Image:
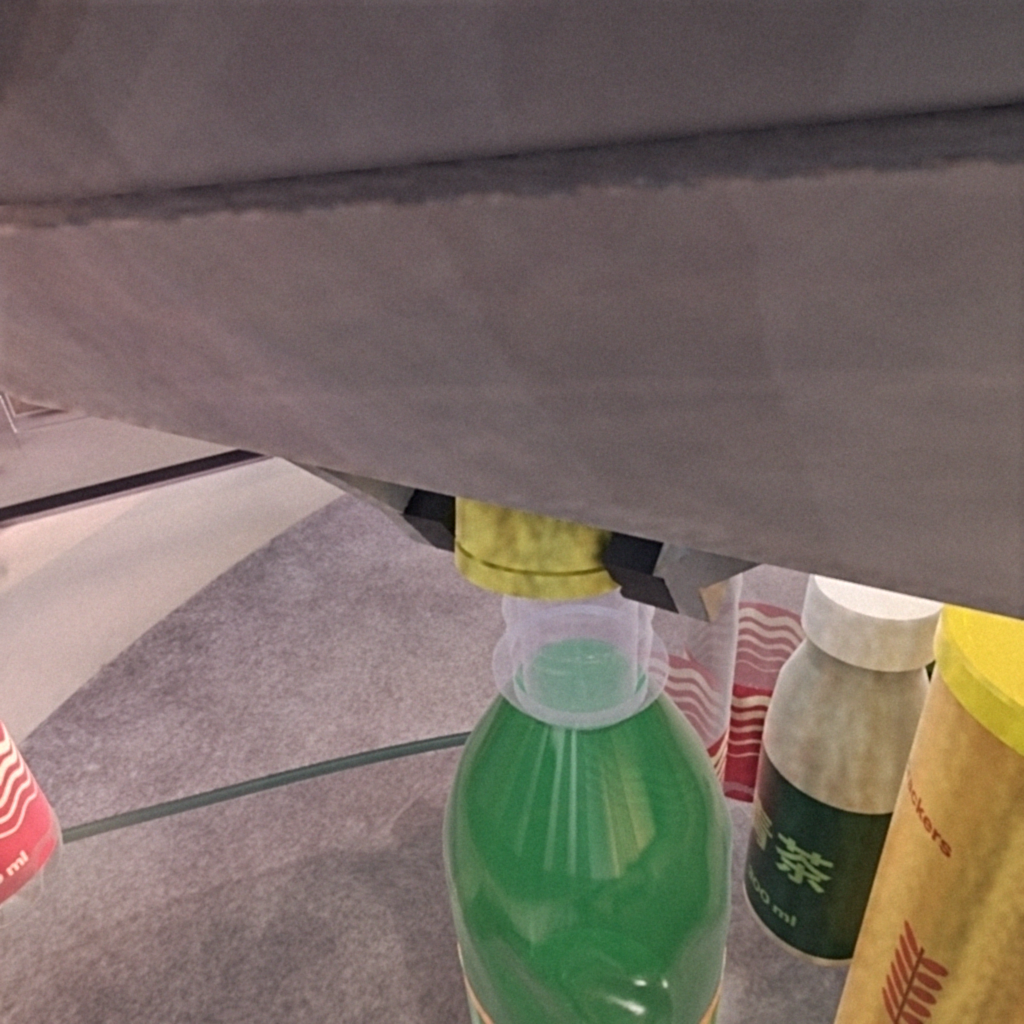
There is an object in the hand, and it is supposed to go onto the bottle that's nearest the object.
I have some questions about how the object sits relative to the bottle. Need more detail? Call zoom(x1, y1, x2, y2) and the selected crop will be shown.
zoom(390, 380, 770, 760)
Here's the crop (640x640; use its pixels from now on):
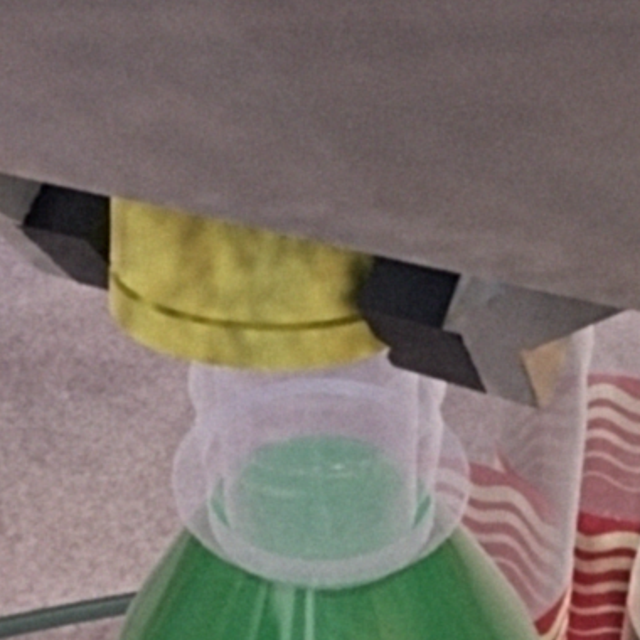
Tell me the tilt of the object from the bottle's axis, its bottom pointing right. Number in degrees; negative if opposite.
-5
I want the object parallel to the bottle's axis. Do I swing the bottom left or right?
Right
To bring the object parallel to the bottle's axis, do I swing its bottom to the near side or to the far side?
Far side
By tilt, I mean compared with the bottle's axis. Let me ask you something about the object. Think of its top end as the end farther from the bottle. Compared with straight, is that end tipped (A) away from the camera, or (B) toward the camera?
A
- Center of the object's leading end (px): [260, 302]
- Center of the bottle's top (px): [313, 337]
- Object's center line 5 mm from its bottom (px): [262, 257]
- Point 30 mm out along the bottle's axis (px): [304, 65]
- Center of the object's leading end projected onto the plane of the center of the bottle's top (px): [262, 341]
